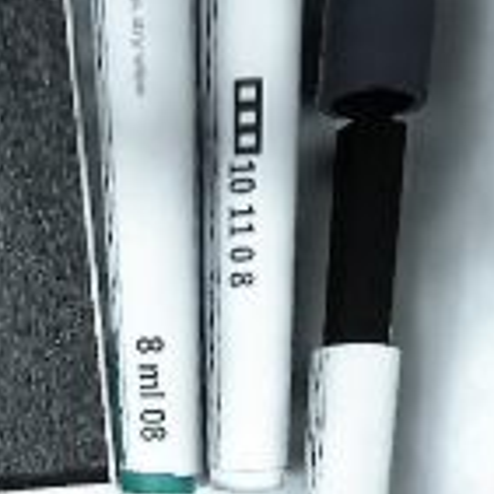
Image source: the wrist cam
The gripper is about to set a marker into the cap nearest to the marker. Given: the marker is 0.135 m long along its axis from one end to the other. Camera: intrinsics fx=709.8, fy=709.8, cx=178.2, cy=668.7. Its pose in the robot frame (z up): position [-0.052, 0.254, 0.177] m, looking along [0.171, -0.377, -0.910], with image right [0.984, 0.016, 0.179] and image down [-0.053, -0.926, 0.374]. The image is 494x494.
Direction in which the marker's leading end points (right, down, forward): [0.02, -0.97, -0.24]

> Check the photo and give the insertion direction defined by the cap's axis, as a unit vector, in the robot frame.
[0.00, 1.00, 0.00]
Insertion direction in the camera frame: [0.02, -0.93, -0.38]
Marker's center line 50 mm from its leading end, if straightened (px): [344, 413]
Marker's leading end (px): [371, 133]
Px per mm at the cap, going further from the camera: 1.9
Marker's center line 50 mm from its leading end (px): [350, 412]

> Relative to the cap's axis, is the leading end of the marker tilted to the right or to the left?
Left
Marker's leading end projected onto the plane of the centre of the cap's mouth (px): [374, 106]
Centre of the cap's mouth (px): [372, 102]

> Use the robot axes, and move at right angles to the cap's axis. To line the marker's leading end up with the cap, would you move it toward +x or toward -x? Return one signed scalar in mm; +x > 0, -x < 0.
-1

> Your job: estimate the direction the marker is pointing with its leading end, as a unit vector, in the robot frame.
[0.03, 0.99, -0.14]
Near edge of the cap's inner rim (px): [373, 86]

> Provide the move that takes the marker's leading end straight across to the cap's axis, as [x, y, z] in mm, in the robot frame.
[-1.4, 0.0, 2.2]

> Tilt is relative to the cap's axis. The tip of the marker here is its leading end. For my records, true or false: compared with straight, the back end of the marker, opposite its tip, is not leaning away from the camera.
True

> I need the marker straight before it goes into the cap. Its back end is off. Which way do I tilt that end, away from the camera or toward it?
Away from the camera.
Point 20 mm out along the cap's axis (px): [359, 227]

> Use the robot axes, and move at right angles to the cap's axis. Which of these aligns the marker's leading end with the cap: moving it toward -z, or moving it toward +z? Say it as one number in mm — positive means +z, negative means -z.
2
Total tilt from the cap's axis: 8°
